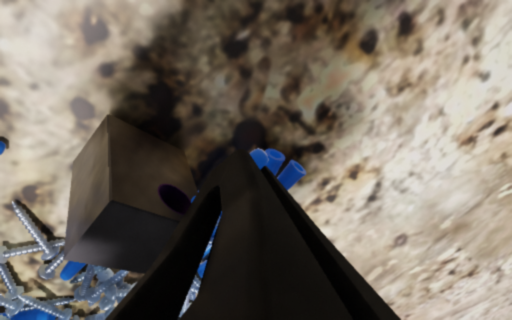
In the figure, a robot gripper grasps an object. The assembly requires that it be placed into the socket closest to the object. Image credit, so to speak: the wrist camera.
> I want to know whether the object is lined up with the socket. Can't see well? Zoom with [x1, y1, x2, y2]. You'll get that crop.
[120, 90, 300, 270]
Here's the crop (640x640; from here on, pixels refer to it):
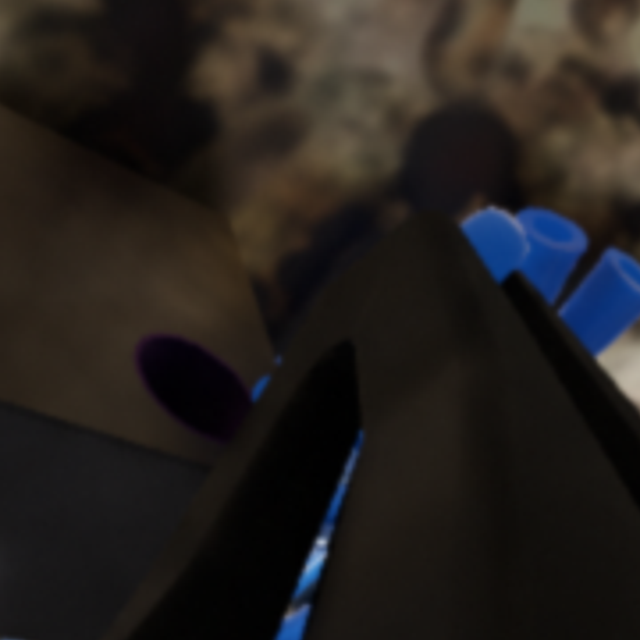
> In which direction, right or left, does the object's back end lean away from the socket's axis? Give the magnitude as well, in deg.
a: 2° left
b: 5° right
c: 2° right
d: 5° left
b
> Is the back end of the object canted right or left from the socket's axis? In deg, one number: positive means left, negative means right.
-5
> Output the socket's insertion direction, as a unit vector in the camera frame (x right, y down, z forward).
[-0.66, 0.71, 0.26]
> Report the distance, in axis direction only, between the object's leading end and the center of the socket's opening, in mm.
3
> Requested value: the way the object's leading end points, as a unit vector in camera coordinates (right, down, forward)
[-0.71, 0.63, 0.30]
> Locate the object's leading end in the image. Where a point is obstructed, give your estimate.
(292, 421)
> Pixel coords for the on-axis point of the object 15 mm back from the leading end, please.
(406, 320)
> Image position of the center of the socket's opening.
(199, 387)
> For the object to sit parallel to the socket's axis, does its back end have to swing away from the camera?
yes
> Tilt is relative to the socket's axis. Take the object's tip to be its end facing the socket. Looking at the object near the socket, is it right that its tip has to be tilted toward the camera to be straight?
Yes
